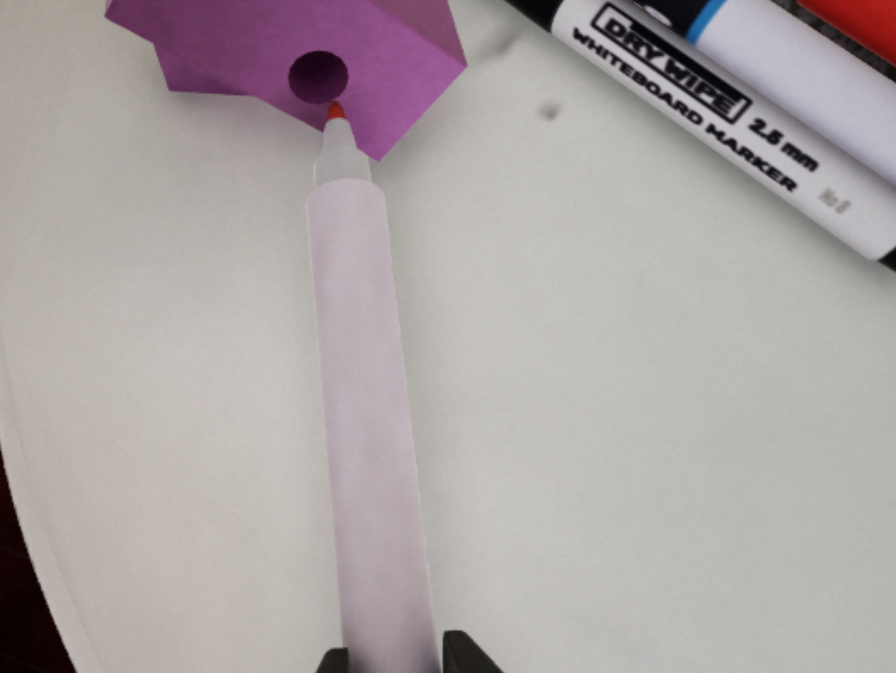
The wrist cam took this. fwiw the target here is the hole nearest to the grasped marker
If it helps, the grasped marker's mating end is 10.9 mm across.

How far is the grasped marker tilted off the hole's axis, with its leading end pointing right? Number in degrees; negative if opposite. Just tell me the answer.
+2
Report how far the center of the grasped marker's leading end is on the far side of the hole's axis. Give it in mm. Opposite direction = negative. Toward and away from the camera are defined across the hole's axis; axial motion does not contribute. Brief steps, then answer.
Leading end at (334, 102), hole at (318, 78)
Gap along the axis ≈ 2.6 mm
Pushed straight in, it lands at (333, 93)
Its miss has a component of 17.6 px to the far side
Scale that way ≈ 4.32 px/mm
Offset = 17.6 / 4.32 = 4.1 mm
So: +4.1
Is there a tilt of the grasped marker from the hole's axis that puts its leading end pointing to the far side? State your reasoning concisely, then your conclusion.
If it were straight, the grasped marker would be seen about 38° from end-on
It's seen about 49° from end-on
Its back end leans 49 - 38 = 11° to the far side, so its leading end points to the near side
So: No
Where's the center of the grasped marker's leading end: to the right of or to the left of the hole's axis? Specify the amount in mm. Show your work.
Leading end at (334, 102), hole at (318, 78)
Gap along the axis ≈ 2.6 mm
Pushed straight in, it lands at (333, 93)
Its miss has a component of 12.8 px right
Scale that way ≈ 4.99 px/mm
Offset = 12.8 / 4.99 = 2.6 mm
So: Right, 2.6 mm
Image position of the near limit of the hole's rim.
(314, 50)
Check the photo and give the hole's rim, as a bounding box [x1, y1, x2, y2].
[288, 51, 348, 103]
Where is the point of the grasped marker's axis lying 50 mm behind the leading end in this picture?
(357, 328)
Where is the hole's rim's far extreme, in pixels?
(322, 103)
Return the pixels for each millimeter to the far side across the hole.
4.4
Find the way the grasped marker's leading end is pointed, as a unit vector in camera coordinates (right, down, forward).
[-0.09, -0.93, 0.34]
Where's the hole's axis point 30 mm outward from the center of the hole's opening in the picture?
(333, 185)
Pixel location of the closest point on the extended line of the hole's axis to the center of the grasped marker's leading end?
(319, 86)
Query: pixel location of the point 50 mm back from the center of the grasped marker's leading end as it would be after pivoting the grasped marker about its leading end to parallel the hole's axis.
(365, 297)
